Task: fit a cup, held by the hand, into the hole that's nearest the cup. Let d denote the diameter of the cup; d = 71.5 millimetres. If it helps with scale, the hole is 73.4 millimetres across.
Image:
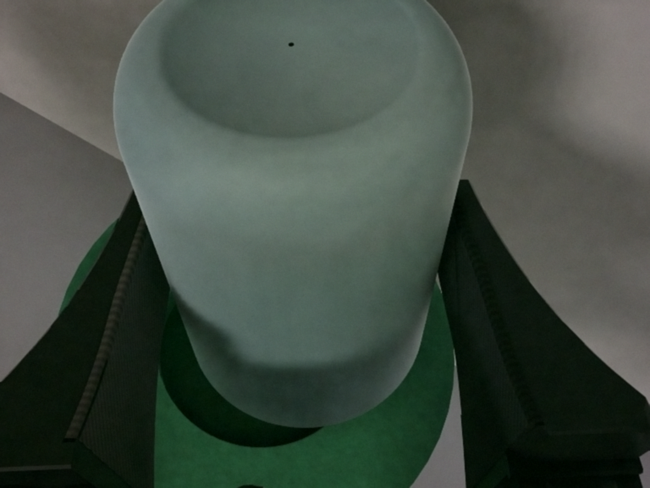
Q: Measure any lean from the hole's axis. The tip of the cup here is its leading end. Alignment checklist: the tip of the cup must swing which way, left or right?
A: left

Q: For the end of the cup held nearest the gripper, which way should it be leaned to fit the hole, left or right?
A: right

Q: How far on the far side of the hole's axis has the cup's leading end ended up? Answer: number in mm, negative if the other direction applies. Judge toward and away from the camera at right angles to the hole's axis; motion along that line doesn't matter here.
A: 3.3

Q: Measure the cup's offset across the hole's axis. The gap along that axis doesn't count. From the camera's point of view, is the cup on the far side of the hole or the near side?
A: The far side

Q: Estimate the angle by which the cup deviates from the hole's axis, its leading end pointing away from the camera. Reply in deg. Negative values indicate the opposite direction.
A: -7
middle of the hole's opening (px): [263, 338]
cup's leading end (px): [306, 313]
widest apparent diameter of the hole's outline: 209 px
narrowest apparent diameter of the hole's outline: 203 px
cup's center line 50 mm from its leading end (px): [301, 218]
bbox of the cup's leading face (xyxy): [191, 219, 422, 428]
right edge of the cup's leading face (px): [421, 339]
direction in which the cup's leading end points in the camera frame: [0.00, 0.55, 0.83]
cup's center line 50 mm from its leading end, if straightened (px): [332, 250]
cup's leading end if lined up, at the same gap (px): [269, 312]
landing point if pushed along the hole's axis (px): [296, 339]
